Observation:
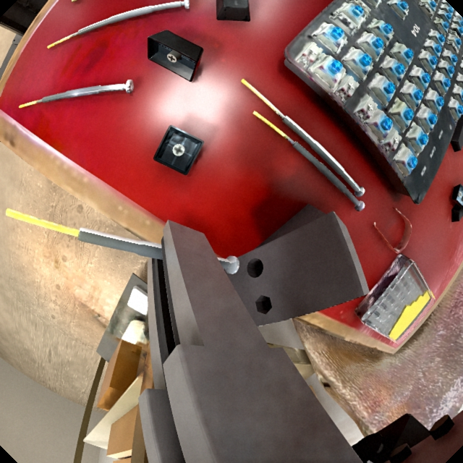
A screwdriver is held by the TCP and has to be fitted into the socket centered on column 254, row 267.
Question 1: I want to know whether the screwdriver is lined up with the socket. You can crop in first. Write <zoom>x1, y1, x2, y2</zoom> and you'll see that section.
<zoom>190, 220, 290, 320</zoom>
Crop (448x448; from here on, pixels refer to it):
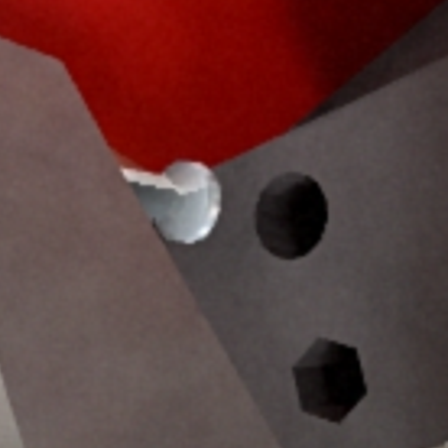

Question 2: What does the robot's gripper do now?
Tilt the screwdriver's tail end 5 degrees toward the viewer, pivoting on its leading end. Move the screwdriver 7.7 mm toward the viewer. Then slide it straight in.
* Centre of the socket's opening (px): (290, 215)
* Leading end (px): (194, 203)
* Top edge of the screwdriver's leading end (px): (201, 163)
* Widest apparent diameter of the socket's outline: 89 px
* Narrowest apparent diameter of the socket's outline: 72 px
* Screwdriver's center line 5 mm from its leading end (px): (153, 196)
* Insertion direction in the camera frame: [0.65, 0.21, 0.73]
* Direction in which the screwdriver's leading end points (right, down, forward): [0.71, 0.23, 0.66]

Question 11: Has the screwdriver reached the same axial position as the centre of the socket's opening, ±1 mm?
No
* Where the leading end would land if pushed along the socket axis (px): (222, 207)
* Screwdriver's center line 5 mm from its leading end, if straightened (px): (157, 197)
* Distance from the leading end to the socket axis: 7.7 mm
